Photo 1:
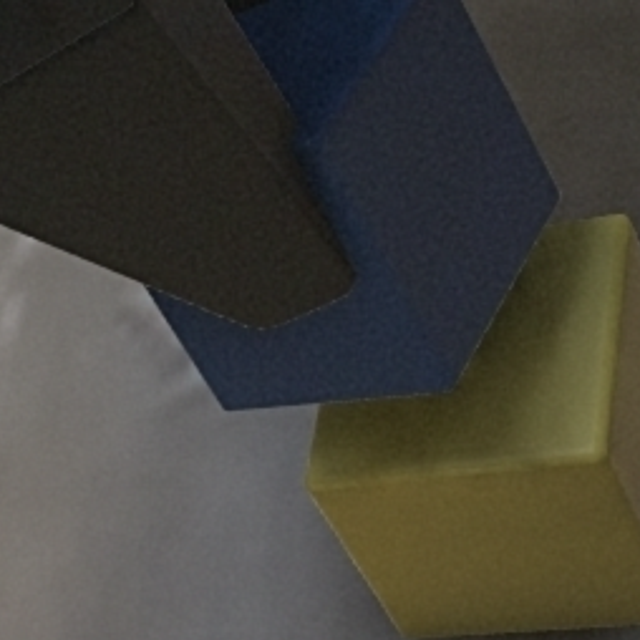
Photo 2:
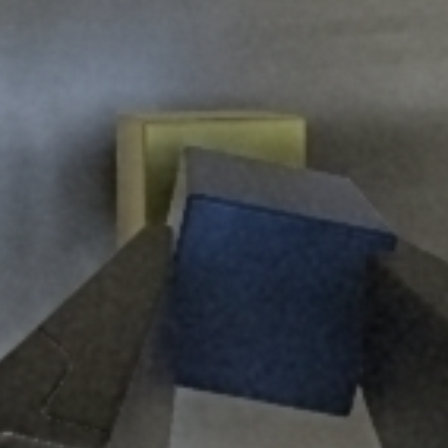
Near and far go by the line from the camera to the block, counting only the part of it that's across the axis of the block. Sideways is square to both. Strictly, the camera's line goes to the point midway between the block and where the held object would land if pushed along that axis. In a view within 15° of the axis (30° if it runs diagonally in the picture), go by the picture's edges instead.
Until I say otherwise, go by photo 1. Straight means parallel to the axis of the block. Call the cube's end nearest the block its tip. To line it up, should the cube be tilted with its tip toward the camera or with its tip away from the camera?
Tilt it 15.3° with its tip away from the camera.
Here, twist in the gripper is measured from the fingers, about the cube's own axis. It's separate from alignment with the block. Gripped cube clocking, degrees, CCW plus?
-12.8°
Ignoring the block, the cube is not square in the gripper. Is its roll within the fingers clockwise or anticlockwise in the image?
Clockwise
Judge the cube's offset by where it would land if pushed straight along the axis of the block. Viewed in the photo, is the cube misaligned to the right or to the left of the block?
Left
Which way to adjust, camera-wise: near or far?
Near.
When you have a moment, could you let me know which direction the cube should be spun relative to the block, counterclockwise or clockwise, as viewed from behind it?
Counterclockwise
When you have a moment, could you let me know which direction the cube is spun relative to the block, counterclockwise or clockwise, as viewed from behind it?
Clockwise
